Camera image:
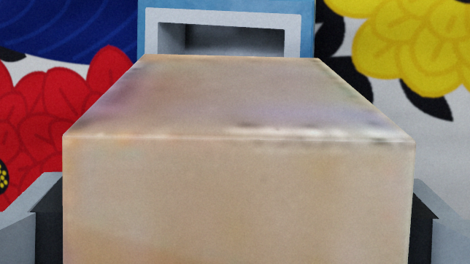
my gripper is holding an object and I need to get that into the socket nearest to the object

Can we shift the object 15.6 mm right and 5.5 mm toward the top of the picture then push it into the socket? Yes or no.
No. That move goes the wrong way. Tilt the object's back end 16 degrees left and 2 degrees toward the top of the picture, pivoting on its leading end. Shift the object 15.6 mm left and 5.5 mm toward the top of the picture. Then push it straight in.
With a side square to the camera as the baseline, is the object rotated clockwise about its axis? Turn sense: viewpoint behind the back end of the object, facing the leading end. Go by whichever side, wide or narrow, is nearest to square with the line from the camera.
Yes
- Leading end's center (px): (229, 140)
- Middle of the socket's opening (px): (216, 91)
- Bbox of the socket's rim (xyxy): [155, 21, 284, 166]
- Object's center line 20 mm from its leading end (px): (230, 175)
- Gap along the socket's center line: 35.1 mm
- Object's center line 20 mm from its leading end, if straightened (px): (210, 171)
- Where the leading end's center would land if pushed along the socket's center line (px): (250, 106)
